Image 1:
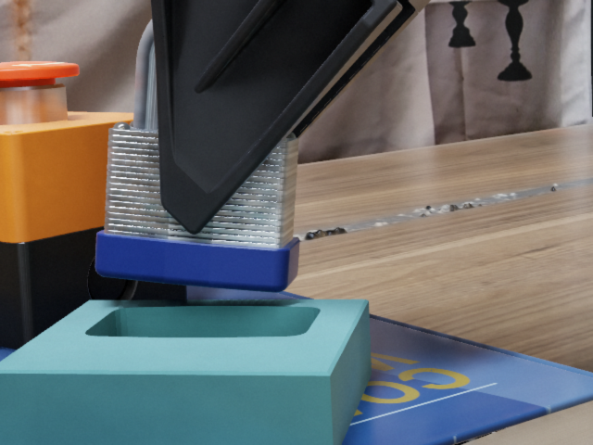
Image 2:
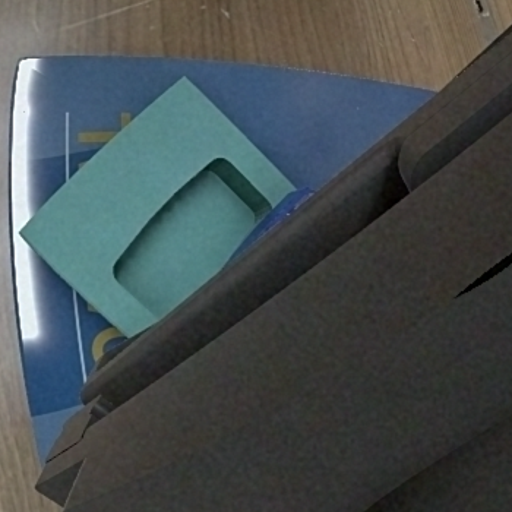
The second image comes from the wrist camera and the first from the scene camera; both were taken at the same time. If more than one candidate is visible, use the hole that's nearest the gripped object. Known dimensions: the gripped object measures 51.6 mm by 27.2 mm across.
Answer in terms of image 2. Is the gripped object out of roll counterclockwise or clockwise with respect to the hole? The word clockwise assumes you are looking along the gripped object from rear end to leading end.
Counterclockwise
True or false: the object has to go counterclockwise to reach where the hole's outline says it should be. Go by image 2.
False.
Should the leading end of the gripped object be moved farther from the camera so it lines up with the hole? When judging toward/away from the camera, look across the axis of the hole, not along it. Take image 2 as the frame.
No
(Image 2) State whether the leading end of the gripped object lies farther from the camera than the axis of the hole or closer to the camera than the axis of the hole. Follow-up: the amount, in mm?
19 mm farther
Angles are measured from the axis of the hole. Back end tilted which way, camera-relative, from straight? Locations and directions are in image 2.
Toward the camera.
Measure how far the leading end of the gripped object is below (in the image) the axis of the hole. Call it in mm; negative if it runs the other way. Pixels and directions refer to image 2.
16
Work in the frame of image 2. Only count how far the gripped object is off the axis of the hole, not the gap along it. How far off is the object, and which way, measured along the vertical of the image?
16 mm toward the bottom
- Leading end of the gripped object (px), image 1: [197, 278]
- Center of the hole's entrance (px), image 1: [204, 321]
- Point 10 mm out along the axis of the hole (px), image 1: [202, 281]
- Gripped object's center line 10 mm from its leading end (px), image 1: [199, 241]
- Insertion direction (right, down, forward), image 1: [0.05, 0.98, 0.17]
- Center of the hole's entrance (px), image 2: [197, 238]
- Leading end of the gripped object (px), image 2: [270, 269]
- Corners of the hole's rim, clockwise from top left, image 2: [217, 149], [280, 212], [176, 335], [103, 268]
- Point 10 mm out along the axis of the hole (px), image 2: [205, 234]
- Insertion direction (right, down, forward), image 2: [-0.41, 0.13, 0.90]
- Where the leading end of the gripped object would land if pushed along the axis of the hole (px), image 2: [263, 270]
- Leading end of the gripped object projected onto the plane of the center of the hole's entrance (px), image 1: [198, 298]
